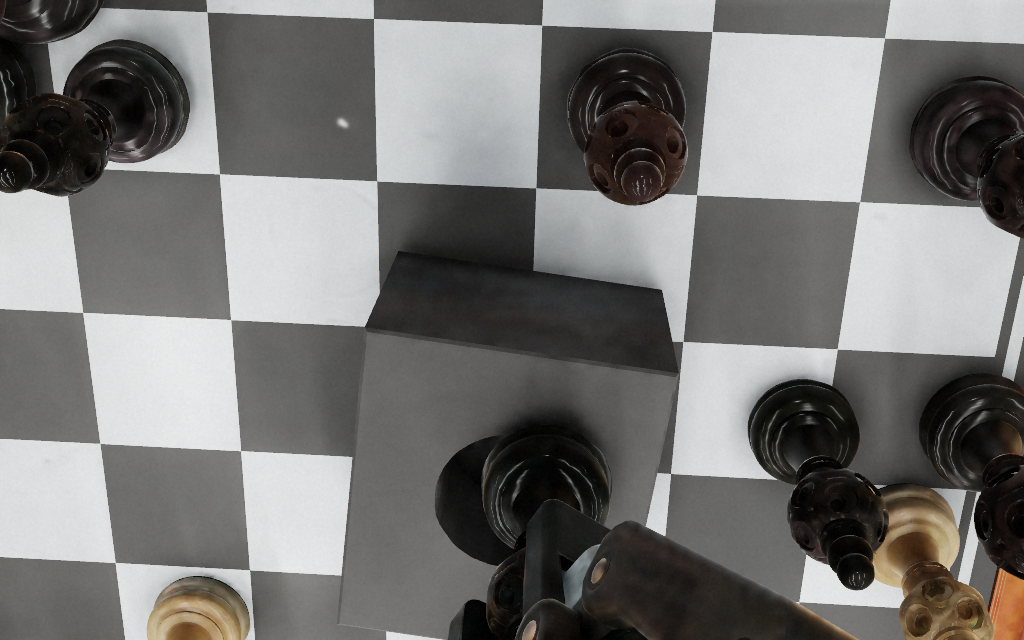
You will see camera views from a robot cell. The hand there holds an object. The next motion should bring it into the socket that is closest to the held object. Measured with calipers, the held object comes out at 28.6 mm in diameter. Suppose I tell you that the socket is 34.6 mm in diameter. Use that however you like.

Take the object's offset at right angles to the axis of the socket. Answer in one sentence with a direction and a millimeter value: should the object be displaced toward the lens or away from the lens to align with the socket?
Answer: It should be displaced 8 mm away from the lens.
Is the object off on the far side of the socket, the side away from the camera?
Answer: No
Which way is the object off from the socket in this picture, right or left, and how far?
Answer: Right, 8 mm
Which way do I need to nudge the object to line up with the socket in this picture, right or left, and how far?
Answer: Left, 8 mm
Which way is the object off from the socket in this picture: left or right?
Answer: right
